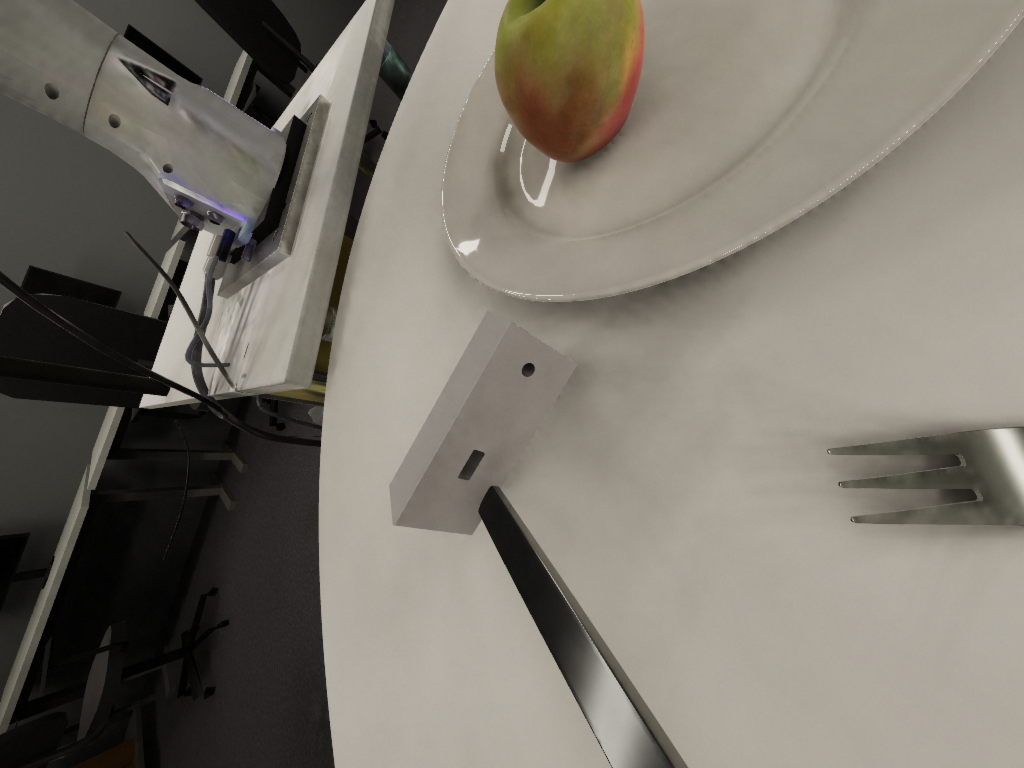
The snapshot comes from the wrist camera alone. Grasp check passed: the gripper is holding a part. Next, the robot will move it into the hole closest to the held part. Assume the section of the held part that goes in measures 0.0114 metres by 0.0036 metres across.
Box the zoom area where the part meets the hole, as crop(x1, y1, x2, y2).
crop(410, 420, 580, 590)
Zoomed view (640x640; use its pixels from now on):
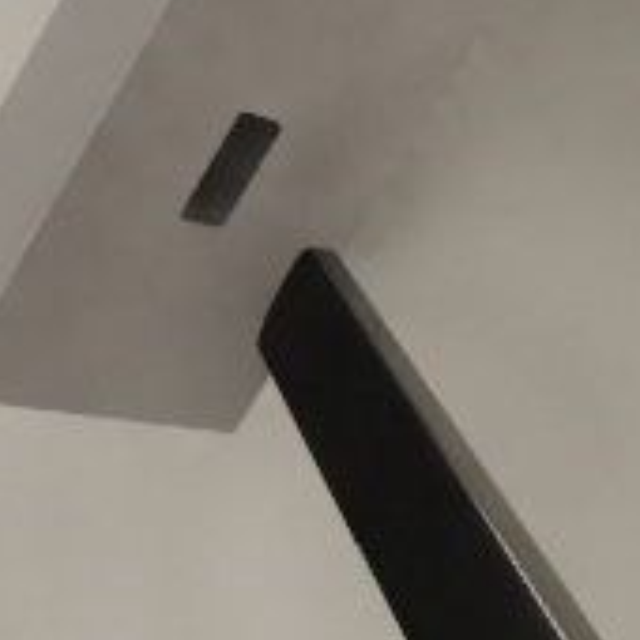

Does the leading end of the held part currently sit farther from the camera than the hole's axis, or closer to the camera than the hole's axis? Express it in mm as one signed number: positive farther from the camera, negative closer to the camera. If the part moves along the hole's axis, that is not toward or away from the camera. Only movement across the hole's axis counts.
2.6

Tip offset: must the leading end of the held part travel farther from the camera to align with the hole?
No
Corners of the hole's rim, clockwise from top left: (241, 110), (284, 123), (221, 229), (177, 218)

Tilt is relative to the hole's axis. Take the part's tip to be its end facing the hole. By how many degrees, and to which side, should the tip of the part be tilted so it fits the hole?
4° to the right

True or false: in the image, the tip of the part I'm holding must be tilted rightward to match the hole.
True
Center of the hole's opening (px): (231, 170)
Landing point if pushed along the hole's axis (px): (240, 188)
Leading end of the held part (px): (292, 293)
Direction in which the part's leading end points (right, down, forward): [-0.47, -0.34, 0.82]
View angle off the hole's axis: 40°
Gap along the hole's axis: 15.8 mm
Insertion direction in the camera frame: [-0.41, -0.36, 0.84]
